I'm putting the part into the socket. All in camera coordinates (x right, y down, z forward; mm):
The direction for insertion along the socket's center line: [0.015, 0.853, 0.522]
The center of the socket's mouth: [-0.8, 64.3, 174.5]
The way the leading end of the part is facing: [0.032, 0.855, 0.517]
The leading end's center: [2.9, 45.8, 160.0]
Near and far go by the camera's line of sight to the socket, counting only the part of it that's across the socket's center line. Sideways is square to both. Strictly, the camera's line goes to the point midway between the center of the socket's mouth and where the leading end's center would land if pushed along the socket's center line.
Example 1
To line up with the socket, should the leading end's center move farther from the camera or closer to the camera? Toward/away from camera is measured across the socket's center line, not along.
farther
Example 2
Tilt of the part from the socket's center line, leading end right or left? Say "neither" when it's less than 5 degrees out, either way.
neither
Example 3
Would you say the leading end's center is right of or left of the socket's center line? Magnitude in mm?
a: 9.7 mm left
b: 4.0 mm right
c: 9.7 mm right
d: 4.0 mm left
b
